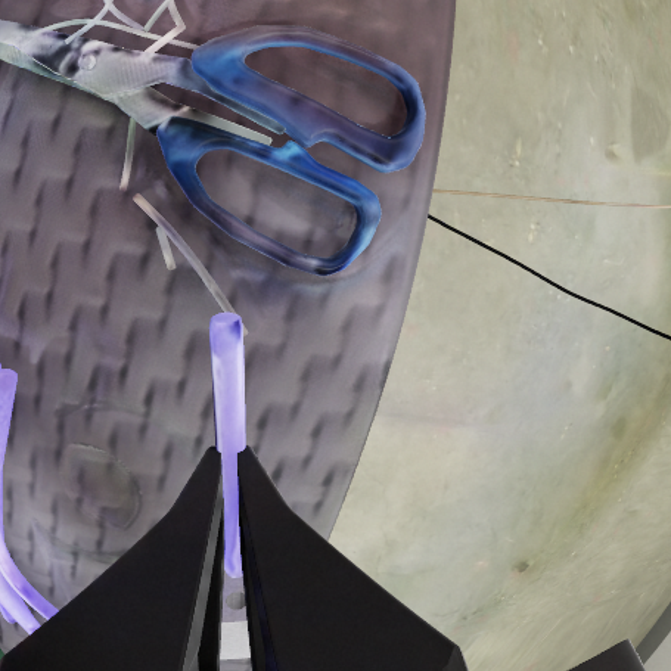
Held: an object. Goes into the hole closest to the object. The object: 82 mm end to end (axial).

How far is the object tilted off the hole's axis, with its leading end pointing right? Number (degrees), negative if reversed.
0.7
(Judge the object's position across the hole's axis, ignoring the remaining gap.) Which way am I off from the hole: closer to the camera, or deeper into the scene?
Closer to the camera.
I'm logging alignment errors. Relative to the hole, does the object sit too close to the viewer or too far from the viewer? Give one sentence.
It sits too close to the viewer.
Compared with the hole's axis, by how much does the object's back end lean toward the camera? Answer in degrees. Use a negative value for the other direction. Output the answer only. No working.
-4.3
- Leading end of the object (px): (235, 572)
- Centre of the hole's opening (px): (237, 600)
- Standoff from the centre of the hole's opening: 30.2 mm
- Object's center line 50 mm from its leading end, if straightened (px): (233, 453)
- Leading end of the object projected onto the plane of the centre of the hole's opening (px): (236, 615)
